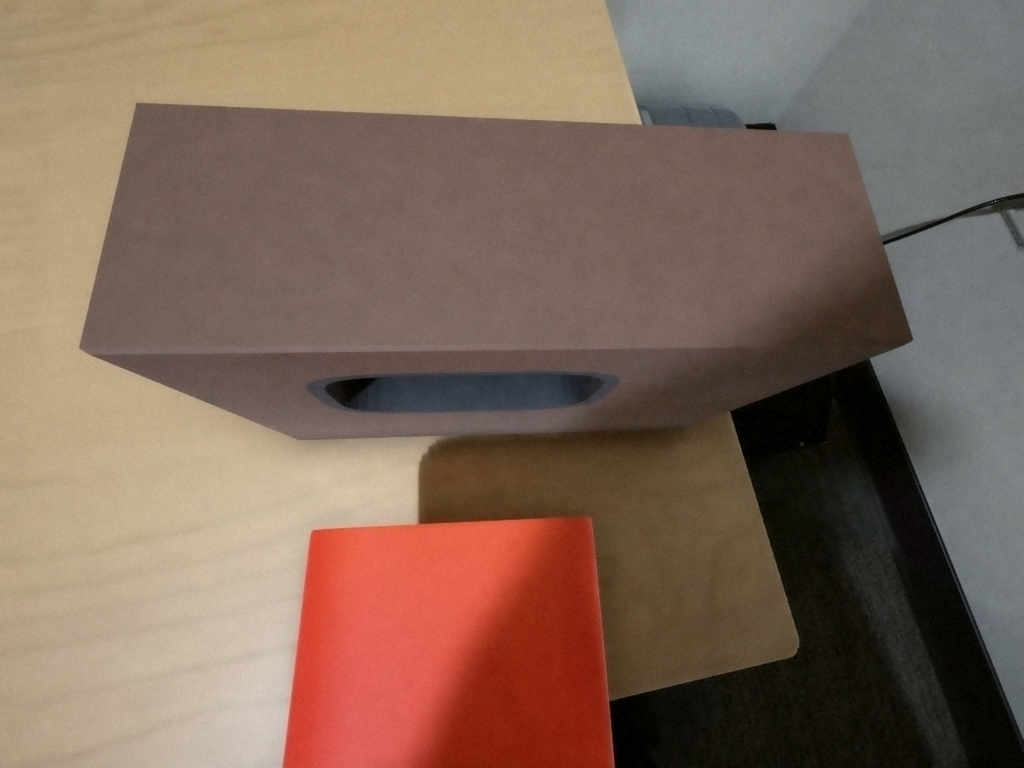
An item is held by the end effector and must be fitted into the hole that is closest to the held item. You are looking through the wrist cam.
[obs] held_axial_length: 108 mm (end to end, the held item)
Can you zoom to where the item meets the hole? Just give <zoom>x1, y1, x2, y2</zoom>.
<zoom>110, 228, 650, 768</zoom>
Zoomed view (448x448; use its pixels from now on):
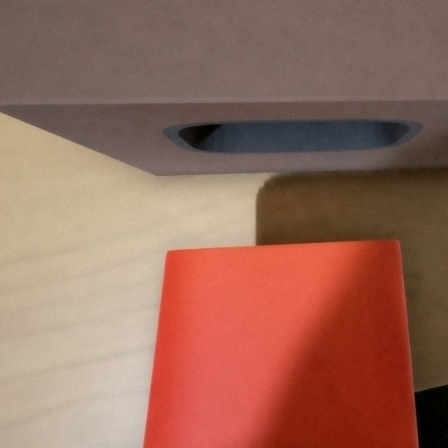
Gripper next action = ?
Swing the item's rear end 4.8° away from the camera, pivoting on its leading end. Shift the item 2.3 mm right and 1.3 mm toward the camera. Then slide it straight in.
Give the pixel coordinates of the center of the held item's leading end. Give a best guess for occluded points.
[287, 245]
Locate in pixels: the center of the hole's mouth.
[297, 138]
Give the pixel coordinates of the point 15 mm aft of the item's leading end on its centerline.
[286, 336]
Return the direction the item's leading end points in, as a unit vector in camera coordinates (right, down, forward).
[-0.04, -0.94, 0.35]
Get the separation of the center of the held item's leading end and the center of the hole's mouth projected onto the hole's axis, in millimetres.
20.1 mm
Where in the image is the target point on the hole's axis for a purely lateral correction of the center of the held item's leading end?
[299, 244]
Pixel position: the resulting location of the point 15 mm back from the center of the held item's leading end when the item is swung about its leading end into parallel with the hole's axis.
[288, 334]
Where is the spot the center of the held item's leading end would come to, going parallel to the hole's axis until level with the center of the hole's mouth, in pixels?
[285, 140]
